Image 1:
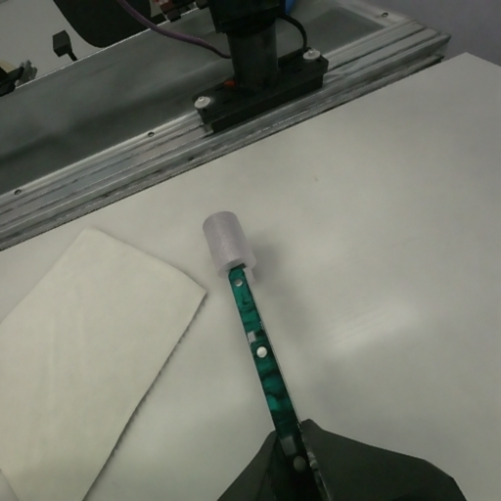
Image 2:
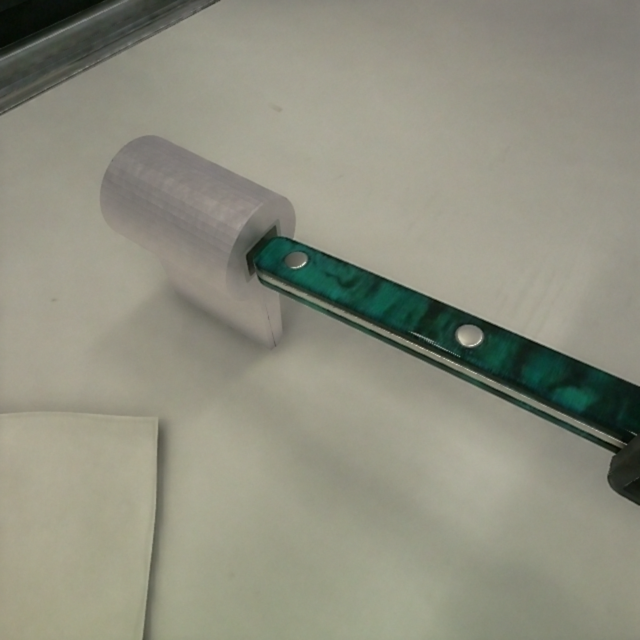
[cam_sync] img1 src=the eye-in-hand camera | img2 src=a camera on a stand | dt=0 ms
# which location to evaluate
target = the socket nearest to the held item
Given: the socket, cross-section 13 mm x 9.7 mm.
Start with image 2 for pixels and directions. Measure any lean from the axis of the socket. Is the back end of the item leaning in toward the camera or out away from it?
toward
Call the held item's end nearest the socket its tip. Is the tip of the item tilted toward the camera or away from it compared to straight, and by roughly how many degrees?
Away from the camera, 5°
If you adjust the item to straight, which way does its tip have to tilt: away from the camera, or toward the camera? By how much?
Toward the camera, 5 degrees
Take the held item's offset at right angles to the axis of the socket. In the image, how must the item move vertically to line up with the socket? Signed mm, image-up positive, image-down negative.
+1.2 mm
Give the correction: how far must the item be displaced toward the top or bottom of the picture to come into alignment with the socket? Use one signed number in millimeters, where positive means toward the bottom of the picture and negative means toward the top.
-1.2 mm
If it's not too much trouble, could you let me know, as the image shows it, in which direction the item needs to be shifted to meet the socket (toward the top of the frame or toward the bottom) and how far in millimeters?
Toward the top of the frame, 1.2 mm
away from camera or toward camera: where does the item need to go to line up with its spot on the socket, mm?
away from camera, 1.3 mm
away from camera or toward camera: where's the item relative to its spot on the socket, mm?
toward camera, 1.3 mm
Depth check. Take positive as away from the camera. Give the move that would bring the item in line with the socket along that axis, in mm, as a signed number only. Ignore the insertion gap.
+1.3
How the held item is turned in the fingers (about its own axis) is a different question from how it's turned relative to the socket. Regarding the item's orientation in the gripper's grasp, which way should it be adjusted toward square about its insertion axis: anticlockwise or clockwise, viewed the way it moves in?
Clockwise
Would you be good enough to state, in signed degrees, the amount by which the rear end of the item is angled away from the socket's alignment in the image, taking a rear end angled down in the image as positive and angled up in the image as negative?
-3°
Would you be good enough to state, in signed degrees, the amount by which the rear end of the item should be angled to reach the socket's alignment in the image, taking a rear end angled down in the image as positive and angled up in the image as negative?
+3°
